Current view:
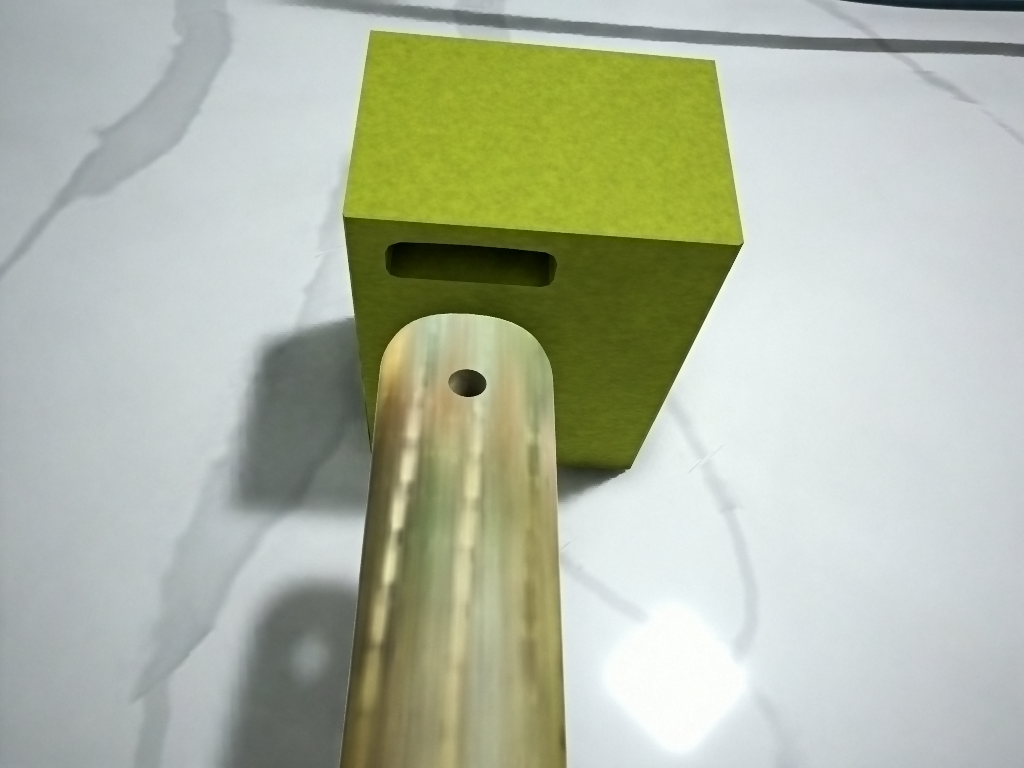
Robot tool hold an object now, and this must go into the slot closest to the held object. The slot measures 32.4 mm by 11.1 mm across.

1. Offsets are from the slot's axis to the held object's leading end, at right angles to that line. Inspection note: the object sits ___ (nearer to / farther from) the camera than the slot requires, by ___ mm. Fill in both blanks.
Nearer to, 4 mm
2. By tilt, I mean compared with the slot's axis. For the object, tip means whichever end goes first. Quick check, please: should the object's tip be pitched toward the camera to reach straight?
Yes
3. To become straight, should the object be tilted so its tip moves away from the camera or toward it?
It should be tilted so its tip moves toward the camera.
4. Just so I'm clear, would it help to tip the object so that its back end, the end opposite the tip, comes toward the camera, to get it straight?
No
